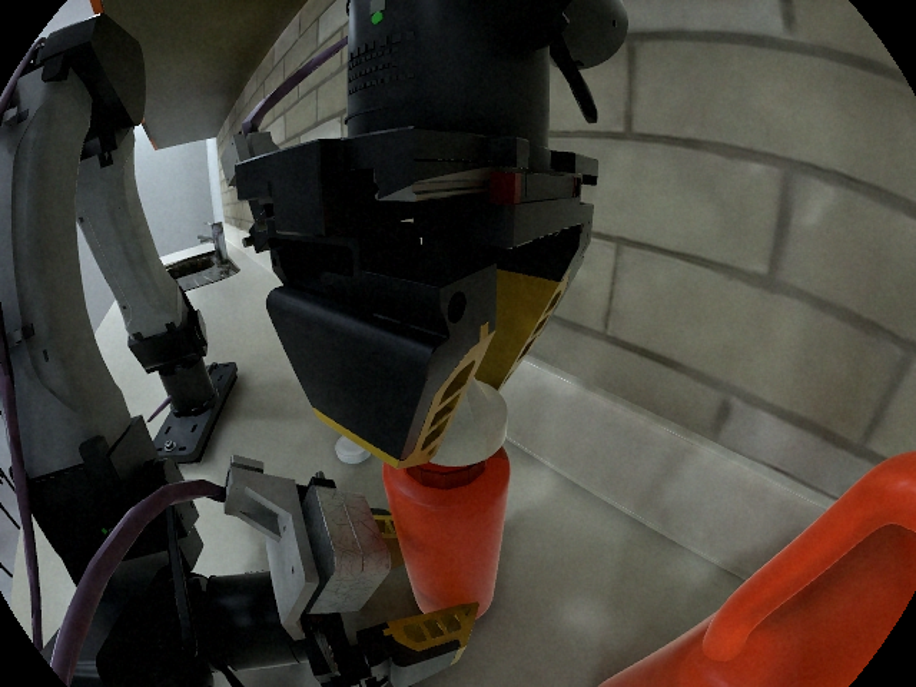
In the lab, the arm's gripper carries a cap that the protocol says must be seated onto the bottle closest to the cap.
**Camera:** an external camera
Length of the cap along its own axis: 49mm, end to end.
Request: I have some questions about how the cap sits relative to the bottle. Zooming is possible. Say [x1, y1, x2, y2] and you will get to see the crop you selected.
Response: [370, 330, 580, 540]
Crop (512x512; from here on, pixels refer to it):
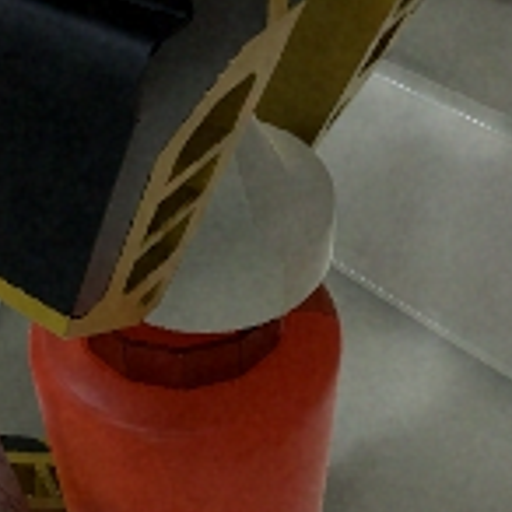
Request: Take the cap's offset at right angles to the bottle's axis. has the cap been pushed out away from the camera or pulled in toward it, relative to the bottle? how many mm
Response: pushed out away from the camera, 3 mm
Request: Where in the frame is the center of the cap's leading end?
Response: (207, 244)
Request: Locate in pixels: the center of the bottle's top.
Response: (181, 273)
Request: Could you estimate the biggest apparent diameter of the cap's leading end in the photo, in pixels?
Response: 249
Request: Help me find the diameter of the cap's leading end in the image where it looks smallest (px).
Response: 168
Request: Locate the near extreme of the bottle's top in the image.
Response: (182, 352)
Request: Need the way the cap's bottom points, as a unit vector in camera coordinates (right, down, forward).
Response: [0.02, 0.87, 0.48]
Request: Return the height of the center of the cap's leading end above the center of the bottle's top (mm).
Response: 3
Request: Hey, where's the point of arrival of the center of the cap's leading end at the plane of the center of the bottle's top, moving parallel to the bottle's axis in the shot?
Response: (207, 259)
